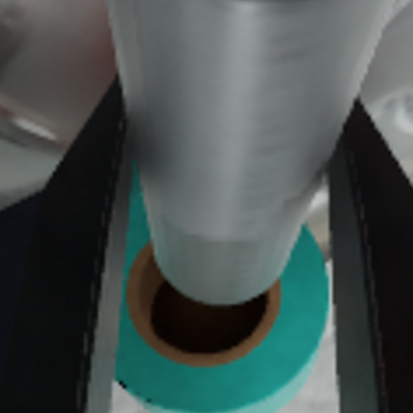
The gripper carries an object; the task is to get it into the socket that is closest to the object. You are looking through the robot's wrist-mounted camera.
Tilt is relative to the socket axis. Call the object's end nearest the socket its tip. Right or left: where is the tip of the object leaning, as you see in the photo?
left
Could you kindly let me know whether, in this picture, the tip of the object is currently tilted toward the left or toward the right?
The tip is tilted toward the left.
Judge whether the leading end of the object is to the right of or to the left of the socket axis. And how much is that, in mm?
Right, 4.4 mm
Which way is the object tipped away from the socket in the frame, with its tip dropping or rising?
rising
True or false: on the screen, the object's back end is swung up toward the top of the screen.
False
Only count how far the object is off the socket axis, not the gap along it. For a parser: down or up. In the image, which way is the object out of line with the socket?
up
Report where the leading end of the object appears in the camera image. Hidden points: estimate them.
(221, 238)
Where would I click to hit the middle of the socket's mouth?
(203, 292)
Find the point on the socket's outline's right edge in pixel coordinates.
(269, 292)
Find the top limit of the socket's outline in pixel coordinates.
(204, 230)
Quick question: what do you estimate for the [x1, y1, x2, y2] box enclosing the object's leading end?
[152, 173, 290, 305]
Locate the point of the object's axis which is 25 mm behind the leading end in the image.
(225, 204)
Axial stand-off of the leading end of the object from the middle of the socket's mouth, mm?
Unclear from nearly end-on: roughly 12 to 34 mm. A look from the side would help.
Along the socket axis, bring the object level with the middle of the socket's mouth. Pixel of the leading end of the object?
(226, 267)
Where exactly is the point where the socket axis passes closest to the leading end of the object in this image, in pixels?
(196, 265)
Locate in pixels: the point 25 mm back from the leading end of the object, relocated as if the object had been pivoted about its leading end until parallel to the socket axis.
(214, 194)
